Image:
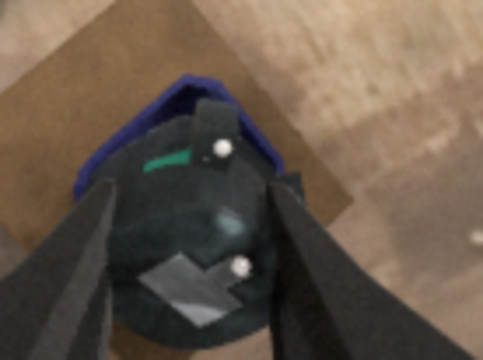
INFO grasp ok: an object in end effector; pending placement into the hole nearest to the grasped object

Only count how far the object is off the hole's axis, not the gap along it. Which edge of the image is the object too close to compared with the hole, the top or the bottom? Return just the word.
top
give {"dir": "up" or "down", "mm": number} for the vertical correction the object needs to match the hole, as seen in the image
{"dir": "down", "mm": 2.9}
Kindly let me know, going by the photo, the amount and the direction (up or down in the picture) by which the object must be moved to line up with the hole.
Down, 2.9 mm
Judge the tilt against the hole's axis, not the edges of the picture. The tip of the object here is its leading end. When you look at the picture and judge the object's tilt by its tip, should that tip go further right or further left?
The tip should go further left.
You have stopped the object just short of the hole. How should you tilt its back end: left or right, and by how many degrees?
Right, 9°
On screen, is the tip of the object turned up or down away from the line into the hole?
up
